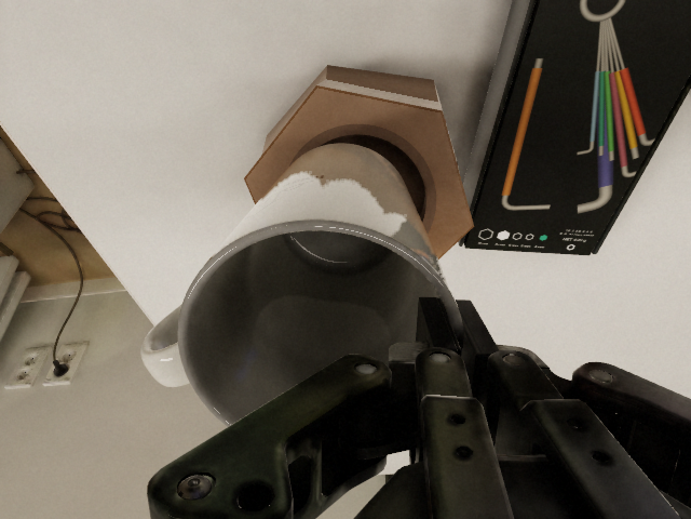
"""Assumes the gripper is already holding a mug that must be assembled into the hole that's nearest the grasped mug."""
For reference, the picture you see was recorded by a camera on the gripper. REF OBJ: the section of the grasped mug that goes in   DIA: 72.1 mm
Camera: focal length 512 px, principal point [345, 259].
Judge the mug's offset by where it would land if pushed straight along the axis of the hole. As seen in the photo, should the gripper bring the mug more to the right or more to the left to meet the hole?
It should bring it more to the right.

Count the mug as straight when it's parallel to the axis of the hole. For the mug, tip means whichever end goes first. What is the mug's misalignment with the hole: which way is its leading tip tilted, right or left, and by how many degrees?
Left, 4 degrees
